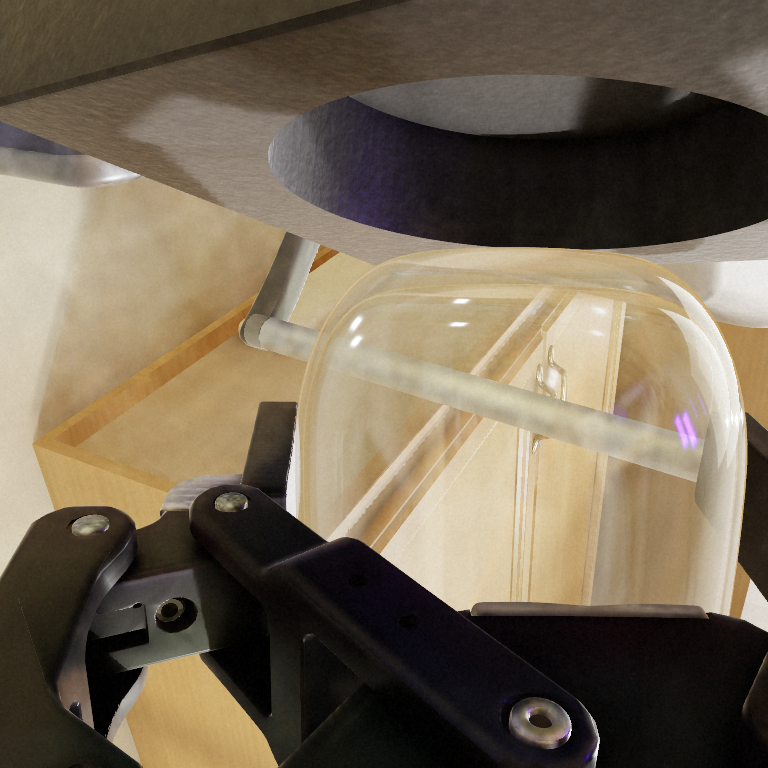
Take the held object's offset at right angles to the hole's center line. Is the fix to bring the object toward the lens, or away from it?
Toward the lens, 23 mm.
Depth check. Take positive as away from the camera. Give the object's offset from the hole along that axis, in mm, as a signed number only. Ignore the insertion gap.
+23
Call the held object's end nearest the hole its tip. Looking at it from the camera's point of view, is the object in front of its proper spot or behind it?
behind
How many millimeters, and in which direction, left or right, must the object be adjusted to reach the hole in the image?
1 mm, right
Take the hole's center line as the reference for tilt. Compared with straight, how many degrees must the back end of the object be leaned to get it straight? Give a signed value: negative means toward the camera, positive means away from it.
-6°
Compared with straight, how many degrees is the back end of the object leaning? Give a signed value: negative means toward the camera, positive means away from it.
+6°
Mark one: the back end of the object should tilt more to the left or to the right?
left
